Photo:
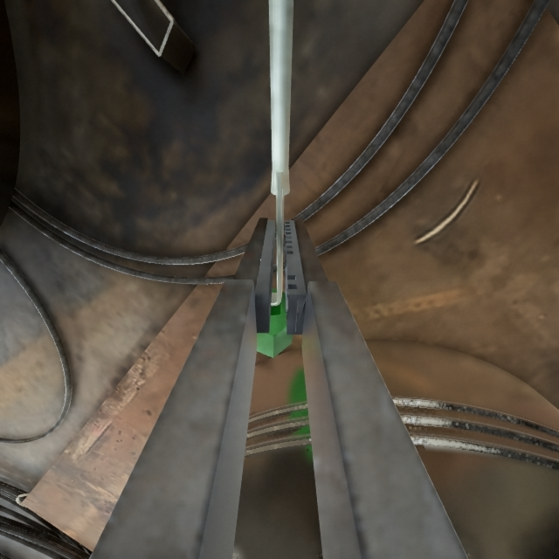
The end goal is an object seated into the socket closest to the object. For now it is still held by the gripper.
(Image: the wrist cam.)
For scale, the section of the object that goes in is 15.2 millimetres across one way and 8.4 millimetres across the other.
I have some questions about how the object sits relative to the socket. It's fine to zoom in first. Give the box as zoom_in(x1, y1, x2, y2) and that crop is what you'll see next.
zoom_in(230, 260, 330, 360)
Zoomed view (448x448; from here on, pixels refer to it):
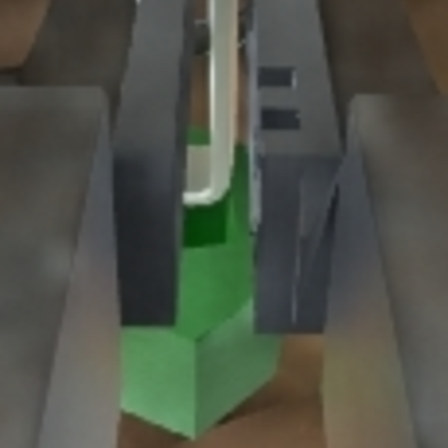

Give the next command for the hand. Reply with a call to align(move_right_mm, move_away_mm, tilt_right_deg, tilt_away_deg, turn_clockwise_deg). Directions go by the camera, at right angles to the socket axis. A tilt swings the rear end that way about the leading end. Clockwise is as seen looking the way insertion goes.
align(0.7, 3.1, 1, -8, -15)
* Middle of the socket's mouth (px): (179, 220)
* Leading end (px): (173, 178)
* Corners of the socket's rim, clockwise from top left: (120, 198), (229, 185), (239, 242), (126, 256)
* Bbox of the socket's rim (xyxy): [120, 185, 239, 256]
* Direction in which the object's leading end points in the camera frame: [0.00, 0.68, 0.73]
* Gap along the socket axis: 17.3 mm
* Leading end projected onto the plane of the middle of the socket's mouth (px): (174, 239)
